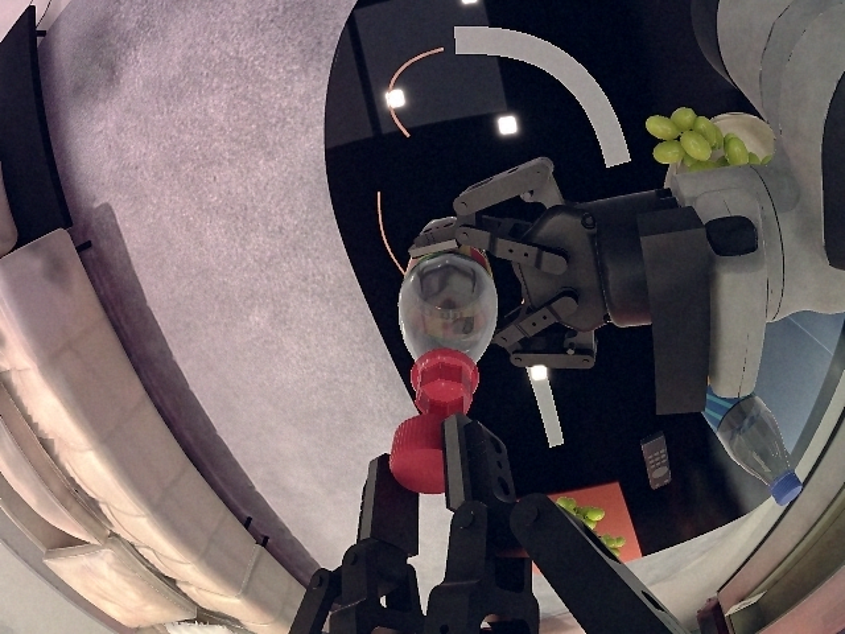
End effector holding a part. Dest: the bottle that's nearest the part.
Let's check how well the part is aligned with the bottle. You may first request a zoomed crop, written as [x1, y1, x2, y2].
[350, 340, 490, 480]
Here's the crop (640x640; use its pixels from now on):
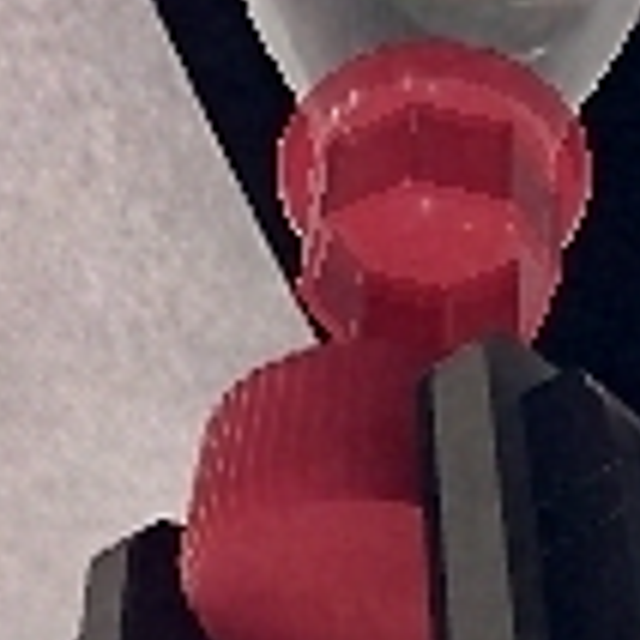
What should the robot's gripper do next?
Move the part 3.7 mm right and 3.5 mm towards the camera. Then push it straight on.
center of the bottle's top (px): (428, 283)
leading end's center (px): (376, 468)
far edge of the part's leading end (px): (370, 579)
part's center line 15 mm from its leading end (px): (366, 602)
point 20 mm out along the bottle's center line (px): (421, 434)
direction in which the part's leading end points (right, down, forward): [0.07, -0.47, 0.88]
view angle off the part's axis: 46.7°
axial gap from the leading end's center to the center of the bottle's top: 21.0 mm
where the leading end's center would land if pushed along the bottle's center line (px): (388, 309)
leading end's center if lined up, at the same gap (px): (421, 442)
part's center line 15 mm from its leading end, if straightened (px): (365, 601)
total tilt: 0.3°
